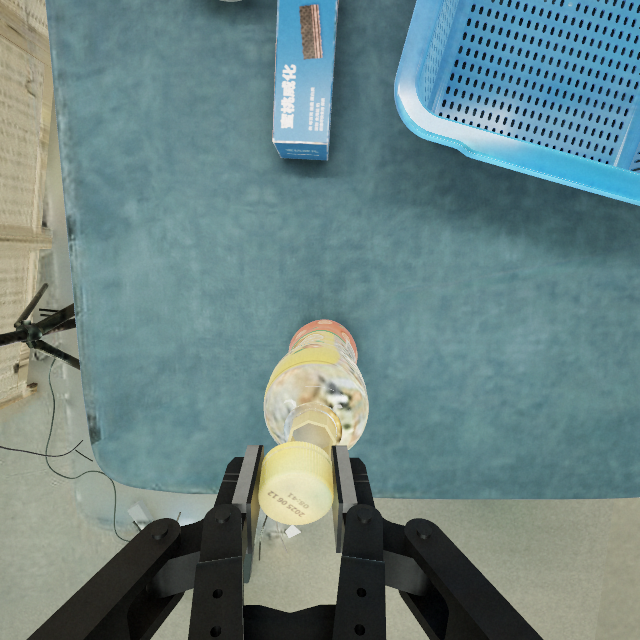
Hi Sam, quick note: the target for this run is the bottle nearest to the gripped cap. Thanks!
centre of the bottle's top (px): [311, 443]
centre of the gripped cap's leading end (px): [297, 468]
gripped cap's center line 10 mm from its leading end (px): [296, 487]
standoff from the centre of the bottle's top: 28.0 mm
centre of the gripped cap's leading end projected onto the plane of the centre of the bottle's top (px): [302, 438]
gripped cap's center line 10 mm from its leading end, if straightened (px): [294, 481]

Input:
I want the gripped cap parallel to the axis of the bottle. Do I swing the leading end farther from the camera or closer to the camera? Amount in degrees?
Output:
15.7° farther

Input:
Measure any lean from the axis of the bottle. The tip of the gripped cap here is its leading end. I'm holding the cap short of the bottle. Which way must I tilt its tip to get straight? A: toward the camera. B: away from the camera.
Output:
B

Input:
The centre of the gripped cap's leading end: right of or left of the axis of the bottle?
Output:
left

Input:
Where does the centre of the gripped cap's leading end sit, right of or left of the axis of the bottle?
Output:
left

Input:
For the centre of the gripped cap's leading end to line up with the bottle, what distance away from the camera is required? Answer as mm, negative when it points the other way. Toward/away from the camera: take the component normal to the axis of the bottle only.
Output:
+1.8

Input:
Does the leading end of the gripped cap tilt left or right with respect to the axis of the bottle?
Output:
left
